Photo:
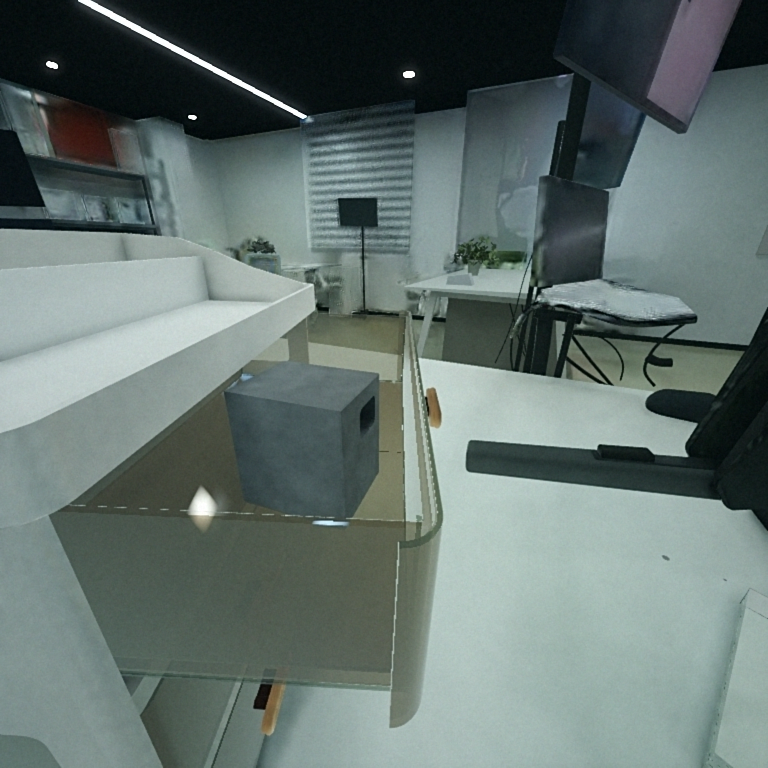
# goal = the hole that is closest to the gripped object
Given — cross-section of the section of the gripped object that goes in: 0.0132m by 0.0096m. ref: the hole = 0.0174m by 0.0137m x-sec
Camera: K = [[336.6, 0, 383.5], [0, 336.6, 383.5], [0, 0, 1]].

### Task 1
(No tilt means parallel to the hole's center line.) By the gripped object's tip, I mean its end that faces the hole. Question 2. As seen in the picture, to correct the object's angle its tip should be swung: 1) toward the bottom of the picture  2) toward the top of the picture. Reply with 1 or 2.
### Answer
2
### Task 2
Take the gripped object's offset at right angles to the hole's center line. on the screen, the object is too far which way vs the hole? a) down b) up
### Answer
a
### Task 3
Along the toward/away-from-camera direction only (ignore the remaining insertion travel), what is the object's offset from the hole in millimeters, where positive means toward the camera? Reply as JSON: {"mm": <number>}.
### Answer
{"mm": -4.7}
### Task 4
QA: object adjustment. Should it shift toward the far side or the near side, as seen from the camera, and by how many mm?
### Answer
Near side, 4.7 mm
